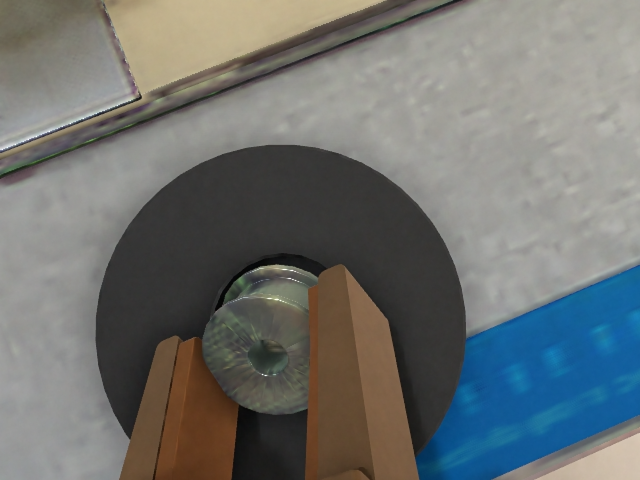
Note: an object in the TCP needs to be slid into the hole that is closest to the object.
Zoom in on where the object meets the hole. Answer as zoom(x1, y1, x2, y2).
zoom(150, 170, 460, 480)
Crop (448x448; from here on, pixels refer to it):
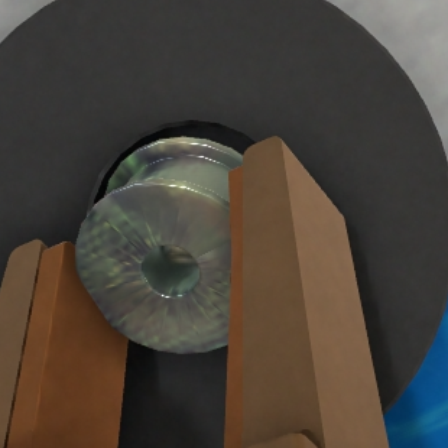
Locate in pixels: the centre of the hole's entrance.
x=192, y=225
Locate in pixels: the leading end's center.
x=193, y=219
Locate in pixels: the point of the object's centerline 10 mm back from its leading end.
x=172, y=267
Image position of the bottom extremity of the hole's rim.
x=191, y=333
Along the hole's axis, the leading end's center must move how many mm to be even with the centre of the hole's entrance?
Hard to tell when looking along the axis: probably 4 to 18 mm. A side view would help.
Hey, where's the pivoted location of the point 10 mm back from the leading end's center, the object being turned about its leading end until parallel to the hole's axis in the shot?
x=193, y=219
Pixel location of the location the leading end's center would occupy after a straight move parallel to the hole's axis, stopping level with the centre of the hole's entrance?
x=193, y=219
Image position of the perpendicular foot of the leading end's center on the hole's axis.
x=191, y=226
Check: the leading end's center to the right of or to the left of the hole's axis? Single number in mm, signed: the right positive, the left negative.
0.2
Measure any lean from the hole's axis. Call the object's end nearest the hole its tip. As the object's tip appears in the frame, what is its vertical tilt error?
Tip tilted up
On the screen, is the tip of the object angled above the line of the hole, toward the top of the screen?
Yes
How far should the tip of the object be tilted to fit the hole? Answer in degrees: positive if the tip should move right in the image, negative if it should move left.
-12.6°
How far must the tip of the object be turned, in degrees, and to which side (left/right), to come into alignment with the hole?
12.6 degrees, left
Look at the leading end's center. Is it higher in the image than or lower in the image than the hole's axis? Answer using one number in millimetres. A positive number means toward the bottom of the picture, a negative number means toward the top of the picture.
-0.7
